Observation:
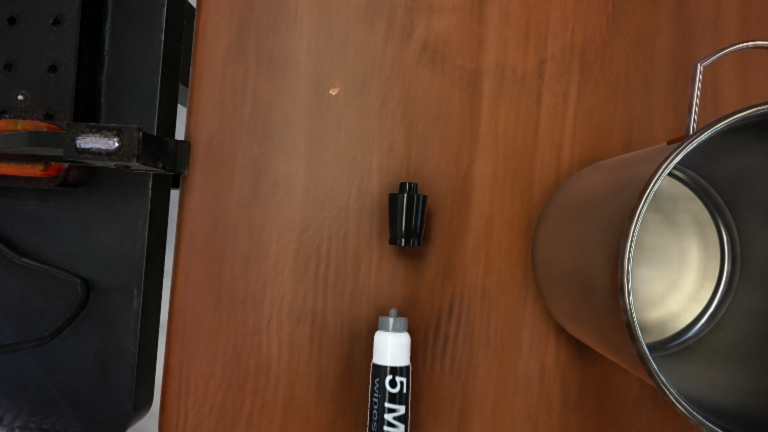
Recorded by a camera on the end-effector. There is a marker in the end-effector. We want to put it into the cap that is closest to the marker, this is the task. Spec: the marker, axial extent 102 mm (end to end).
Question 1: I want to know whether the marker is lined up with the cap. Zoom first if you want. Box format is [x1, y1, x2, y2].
[270, 172, 530, 432]
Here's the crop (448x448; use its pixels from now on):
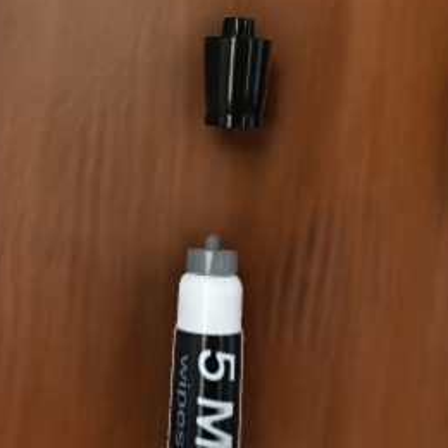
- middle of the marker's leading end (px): (213, 234)
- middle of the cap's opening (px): (232, 126)
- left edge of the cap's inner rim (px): (206, 124)
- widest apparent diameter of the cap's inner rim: 52 px
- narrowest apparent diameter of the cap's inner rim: 4 px
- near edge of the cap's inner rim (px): (232, 128)
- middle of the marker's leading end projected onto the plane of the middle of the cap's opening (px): (220, 125)
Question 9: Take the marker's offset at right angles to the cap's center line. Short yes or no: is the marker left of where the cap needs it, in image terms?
Yes
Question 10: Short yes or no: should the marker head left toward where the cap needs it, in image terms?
No
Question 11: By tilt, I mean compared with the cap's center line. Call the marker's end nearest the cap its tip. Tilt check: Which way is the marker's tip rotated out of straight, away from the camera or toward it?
The tip is rotated 13.5° away from the camera.
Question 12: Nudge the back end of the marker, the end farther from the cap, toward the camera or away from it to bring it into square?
Away from it
